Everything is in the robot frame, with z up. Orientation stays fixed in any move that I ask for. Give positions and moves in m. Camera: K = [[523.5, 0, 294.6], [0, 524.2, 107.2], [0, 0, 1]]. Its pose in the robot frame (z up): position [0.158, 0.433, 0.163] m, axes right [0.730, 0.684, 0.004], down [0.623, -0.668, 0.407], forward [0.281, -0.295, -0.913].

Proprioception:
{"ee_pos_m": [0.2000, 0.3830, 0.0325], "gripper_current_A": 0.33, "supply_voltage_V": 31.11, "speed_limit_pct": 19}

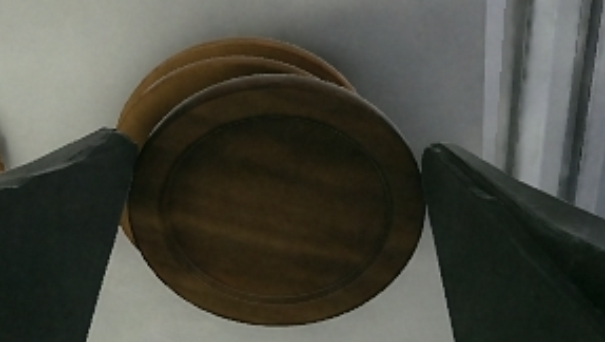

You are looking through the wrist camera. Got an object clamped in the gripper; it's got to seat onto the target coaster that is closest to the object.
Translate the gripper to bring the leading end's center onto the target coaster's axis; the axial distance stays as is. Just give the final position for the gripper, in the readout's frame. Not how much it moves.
[0.1922, 0.3750, 0.0325]

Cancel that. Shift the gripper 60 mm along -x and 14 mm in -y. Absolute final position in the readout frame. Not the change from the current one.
[0.1400, 0.3690, 0.0325]
